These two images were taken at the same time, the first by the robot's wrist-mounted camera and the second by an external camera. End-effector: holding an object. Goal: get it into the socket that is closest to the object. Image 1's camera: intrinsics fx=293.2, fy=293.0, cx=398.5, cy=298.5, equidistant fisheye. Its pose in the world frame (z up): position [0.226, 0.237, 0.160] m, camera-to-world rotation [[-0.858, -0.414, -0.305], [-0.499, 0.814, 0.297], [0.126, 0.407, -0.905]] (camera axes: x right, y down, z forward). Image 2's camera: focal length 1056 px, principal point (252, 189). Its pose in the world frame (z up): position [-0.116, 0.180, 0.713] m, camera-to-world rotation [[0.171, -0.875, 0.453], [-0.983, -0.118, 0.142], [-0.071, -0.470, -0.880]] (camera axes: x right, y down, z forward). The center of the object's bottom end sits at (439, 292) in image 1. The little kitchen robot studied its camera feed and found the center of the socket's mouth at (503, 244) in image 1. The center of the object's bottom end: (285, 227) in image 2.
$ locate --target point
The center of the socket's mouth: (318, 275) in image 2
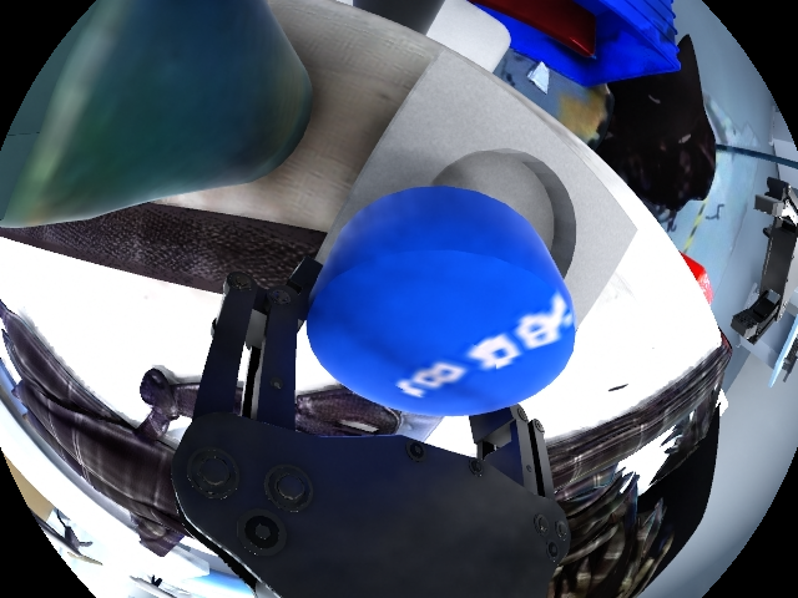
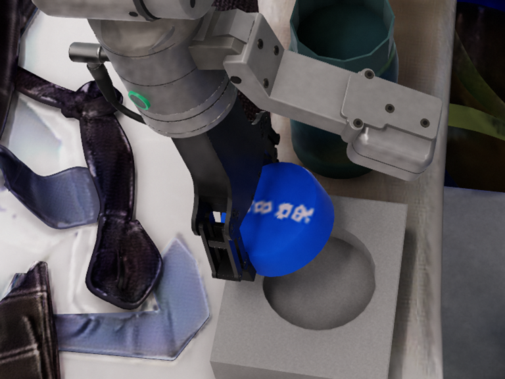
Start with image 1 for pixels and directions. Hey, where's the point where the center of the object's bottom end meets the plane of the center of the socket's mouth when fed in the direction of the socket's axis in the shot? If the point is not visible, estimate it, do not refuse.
(426, 271)
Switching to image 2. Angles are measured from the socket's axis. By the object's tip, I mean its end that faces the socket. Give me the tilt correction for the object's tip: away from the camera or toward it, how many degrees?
Away from the camera, 8.1°
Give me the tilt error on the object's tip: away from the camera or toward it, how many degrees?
Toward the camera, 8.1°
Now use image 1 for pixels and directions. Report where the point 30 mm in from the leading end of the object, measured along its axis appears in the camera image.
(435, 372)
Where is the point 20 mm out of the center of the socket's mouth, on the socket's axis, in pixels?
(528, 258)
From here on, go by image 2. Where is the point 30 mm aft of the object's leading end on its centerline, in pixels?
(264, 205)
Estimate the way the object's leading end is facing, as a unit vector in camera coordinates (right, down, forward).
[0.47, 0.51, 0.72]
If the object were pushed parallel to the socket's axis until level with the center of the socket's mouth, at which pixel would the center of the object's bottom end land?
(286, 241)
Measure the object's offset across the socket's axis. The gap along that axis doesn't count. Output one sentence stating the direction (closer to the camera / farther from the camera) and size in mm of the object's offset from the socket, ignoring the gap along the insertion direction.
The object is 27.3 mm farther from the camera.
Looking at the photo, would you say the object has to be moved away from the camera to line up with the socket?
No
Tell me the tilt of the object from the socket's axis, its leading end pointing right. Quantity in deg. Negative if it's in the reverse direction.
+23.6
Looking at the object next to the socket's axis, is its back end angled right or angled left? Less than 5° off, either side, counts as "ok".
Left
